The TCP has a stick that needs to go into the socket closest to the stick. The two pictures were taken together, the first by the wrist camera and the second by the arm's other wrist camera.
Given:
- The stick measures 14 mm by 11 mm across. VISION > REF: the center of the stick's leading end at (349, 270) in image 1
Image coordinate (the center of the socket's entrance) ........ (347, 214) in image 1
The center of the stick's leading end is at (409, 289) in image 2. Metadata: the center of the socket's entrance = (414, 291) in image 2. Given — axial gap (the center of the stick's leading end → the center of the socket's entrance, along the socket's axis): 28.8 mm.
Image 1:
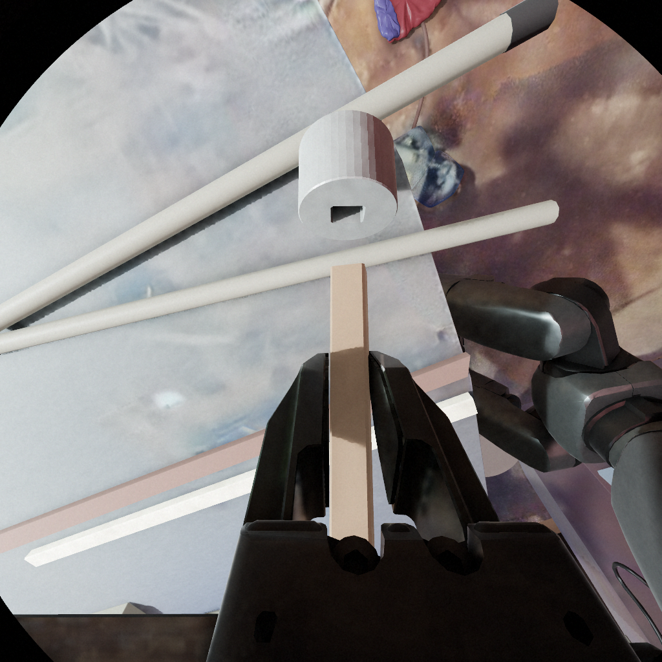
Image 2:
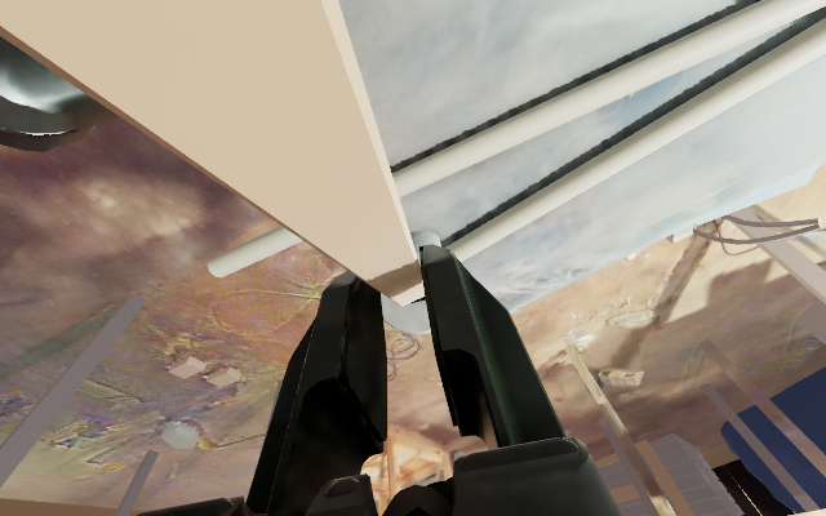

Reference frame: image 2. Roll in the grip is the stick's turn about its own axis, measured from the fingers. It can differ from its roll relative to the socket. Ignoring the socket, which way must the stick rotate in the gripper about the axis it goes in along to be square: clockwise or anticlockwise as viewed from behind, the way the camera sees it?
clockwise

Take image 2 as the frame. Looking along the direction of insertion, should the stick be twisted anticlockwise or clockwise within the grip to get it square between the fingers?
clockwise

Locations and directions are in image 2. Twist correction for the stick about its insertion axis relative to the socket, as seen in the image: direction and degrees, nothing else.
clockwise 13.4°

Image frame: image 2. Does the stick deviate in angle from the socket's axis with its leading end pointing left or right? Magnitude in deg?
1.1° left

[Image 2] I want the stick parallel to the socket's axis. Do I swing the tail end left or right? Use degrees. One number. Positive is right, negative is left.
-1.1

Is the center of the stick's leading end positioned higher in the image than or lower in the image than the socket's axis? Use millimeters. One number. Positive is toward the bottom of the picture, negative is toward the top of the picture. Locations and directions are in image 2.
3.9

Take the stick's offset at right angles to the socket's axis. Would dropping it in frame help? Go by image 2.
No

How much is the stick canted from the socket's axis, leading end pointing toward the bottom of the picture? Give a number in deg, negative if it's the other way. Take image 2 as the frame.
-1.2
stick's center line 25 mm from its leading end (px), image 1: (349, 328)
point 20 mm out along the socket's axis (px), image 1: (348, 255)
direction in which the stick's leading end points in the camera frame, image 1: [0.00, -0.98, 0.21]
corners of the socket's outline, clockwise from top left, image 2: (398, 283), (425, 277), (430, 299), (402, 305)
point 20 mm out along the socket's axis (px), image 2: (409, 284)
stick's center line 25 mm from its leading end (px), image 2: (402, 280)
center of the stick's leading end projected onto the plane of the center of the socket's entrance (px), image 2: (416, 298)
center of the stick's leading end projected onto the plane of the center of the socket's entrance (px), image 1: (347, 209)
